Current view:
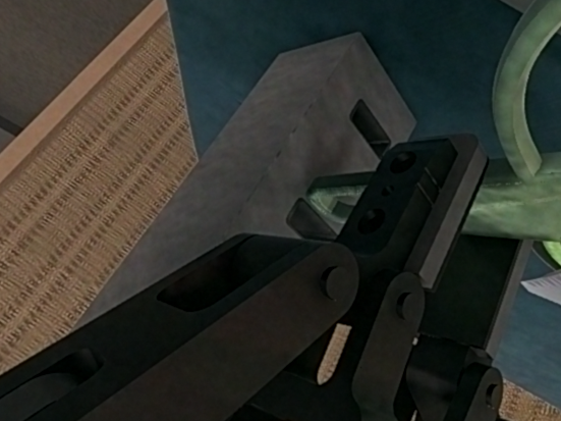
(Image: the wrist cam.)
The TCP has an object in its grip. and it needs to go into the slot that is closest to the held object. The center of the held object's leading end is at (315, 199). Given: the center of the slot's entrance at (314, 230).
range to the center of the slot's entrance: 16.5 cm
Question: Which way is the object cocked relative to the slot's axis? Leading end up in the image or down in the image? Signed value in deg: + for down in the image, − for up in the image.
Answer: 1
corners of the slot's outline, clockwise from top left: (301, 199), (337, 237), (325, 259), (287, 222)
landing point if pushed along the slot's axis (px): (314, 199)
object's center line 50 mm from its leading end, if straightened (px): (441, 206)
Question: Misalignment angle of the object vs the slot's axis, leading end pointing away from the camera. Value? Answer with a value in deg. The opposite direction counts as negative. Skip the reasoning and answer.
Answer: 1
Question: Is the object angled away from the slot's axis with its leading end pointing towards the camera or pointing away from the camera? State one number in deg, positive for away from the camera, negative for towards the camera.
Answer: 1
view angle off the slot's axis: 43°
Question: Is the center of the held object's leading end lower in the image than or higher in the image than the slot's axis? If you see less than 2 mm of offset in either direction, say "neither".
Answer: higher
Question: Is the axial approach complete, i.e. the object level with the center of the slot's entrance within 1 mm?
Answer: yes
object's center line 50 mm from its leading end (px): (439, 202)
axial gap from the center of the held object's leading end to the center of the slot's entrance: 0 mm
